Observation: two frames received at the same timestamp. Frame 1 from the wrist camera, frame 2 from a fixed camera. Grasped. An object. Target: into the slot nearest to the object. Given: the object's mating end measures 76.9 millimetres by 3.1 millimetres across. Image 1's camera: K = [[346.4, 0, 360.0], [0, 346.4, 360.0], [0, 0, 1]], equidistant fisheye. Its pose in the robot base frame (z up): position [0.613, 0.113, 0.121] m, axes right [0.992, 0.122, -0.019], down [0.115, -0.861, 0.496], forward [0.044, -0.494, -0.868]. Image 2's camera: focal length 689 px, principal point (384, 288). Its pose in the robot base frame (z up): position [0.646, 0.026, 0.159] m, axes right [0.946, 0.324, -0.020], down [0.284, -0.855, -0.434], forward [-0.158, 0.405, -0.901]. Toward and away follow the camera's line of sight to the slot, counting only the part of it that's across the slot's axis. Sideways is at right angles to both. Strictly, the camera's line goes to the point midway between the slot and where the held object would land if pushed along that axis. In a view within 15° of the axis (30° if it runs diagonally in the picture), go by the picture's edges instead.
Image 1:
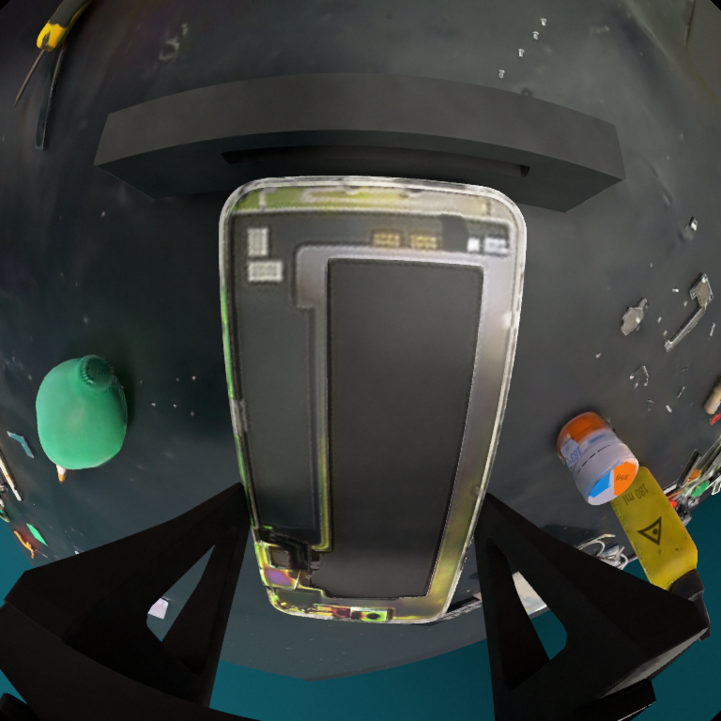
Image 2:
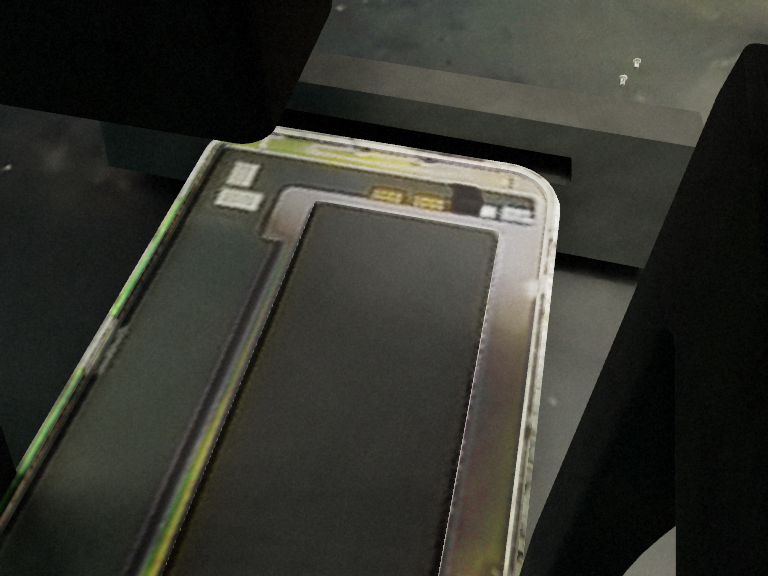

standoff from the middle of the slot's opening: 8 mm
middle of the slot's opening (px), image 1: (377, 153)
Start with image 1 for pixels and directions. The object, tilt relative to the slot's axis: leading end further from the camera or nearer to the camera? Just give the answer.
nearer
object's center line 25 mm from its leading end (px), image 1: (371, 278)
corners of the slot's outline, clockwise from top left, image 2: (233, 99), (576, 158), (569, 186), (235, 126)
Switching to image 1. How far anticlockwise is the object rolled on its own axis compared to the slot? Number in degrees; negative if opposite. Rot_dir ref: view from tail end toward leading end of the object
+1
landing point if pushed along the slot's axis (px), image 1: (377, 147)
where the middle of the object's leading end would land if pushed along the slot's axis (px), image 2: (398, 130)
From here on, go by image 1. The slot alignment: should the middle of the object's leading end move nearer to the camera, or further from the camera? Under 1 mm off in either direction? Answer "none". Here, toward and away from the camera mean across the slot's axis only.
further
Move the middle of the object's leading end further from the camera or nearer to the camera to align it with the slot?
further
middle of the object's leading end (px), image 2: (391, 145)
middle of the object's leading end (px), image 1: (376, 175)
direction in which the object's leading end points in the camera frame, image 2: [0.24, -0.76, 0.60]
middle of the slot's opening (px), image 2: (397, 141)
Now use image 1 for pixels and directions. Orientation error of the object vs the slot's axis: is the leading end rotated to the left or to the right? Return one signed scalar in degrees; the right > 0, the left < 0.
0
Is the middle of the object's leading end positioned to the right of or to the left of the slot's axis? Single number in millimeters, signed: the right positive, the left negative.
0
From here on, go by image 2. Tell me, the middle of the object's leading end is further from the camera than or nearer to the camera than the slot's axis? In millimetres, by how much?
nearer, 3 mm
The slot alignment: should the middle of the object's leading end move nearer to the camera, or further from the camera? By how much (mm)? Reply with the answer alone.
further, 3 mm
